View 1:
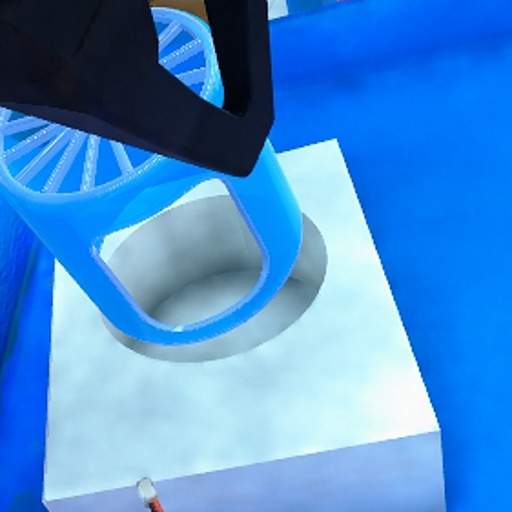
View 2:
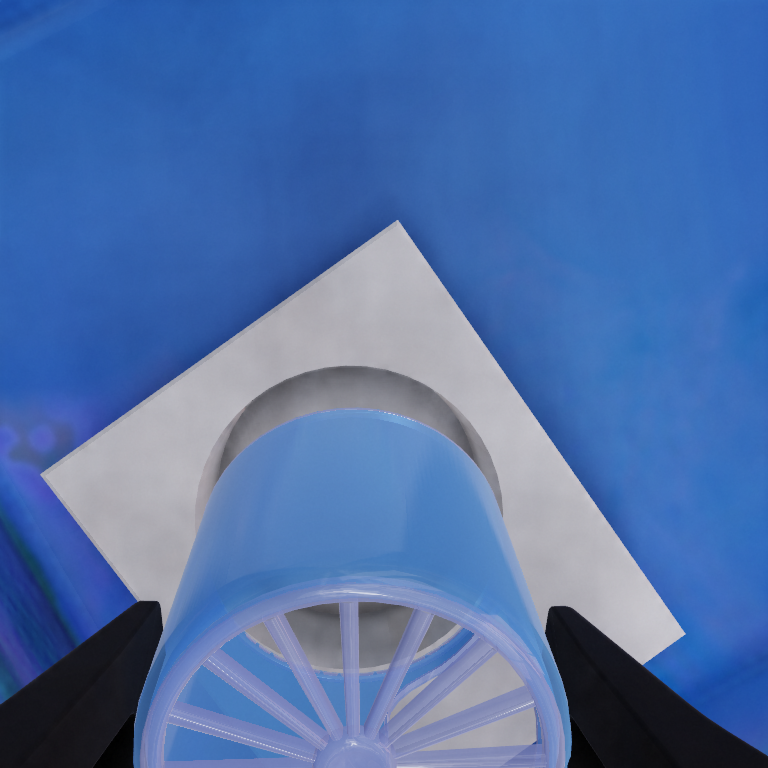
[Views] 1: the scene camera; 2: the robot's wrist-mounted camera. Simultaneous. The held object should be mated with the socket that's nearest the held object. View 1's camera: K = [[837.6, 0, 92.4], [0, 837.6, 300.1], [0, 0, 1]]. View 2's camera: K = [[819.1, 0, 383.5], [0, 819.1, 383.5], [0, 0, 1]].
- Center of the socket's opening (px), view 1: (207, 271)
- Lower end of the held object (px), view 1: (191, 246)
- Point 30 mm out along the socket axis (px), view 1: (179, 183)
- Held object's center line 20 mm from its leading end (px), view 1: (161, 200)
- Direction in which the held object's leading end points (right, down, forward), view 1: [0.44, 0.50, 0.74]
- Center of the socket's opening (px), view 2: (350, 519)
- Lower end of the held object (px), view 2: (352, 550)
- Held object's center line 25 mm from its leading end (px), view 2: (353, 629)
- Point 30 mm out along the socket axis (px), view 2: (353, 563)
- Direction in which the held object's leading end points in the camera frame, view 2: [-0.04, -0.30, 0.95]
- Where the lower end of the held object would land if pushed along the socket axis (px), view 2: (351, 534)
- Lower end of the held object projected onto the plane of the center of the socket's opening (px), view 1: (202, 279)
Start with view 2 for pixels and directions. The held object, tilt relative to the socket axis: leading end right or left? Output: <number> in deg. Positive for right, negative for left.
0.8
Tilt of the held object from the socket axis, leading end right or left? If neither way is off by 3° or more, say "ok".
ok
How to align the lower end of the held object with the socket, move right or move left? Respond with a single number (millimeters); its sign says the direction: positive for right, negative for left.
-0.3
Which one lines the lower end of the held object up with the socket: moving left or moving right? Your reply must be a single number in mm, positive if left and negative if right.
0.3
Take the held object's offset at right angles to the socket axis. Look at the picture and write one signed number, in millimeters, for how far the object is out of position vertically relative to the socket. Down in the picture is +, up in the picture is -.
+3.0 mm
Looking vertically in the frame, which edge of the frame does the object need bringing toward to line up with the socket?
The top edge
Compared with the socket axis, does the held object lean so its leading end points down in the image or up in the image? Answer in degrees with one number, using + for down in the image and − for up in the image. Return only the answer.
-13.0
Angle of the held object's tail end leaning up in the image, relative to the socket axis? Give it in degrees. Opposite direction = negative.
-13.0
